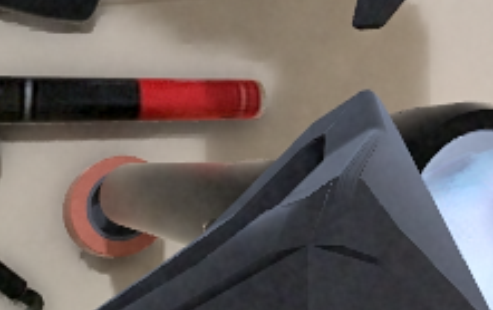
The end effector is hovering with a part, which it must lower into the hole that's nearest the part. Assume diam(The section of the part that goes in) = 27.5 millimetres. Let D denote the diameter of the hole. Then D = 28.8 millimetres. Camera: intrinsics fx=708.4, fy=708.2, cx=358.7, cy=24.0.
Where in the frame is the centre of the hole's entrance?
(122, 205)
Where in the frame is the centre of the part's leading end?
(130, 193)
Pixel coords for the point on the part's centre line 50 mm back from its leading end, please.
(160, 198)
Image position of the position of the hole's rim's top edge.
(125, 174)
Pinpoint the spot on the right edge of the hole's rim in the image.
(152, 206)
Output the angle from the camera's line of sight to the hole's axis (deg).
14°
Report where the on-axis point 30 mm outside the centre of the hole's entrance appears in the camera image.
(139, 200)
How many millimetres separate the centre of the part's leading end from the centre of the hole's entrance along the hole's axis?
Unclear from nearly end-on: roughly 0 to 32 mm. A look from the side would help.
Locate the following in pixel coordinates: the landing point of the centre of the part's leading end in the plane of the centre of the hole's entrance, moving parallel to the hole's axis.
(119, 197)
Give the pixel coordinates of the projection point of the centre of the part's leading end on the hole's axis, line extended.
(133, 202)
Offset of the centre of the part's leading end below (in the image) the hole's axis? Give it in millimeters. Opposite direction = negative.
-3.6
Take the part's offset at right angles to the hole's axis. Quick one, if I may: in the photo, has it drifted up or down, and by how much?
Up, 3.6 mm
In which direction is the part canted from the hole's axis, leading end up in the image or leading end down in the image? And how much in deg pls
Up, 6°
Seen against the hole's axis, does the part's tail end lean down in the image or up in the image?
Down
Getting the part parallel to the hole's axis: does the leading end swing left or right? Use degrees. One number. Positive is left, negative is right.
+1
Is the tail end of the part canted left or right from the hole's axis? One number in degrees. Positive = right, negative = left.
-1
